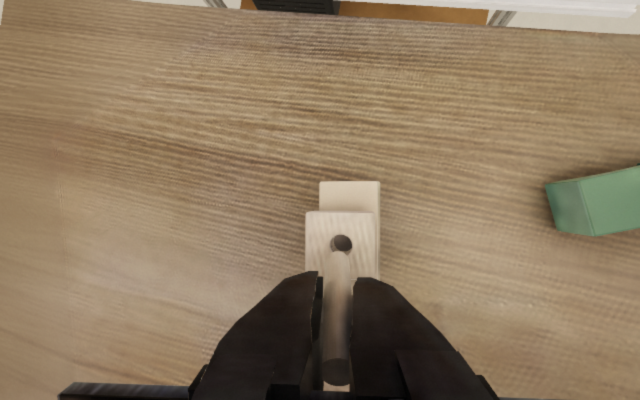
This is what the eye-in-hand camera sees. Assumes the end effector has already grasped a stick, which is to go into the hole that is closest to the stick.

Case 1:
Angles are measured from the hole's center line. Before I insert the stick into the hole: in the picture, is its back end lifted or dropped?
Dropped
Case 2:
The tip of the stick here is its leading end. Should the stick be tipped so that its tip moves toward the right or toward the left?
Its tip should move toward the right.
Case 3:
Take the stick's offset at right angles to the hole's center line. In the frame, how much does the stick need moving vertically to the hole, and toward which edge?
4.4 mm, toward the top edge
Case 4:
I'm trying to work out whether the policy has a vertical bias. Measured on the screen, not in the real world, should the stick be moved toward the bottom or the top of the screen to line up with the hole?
Top
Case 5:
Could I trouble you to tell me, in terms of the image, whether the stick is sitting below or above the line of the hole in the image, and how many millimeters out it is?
Below, 4.4 mm
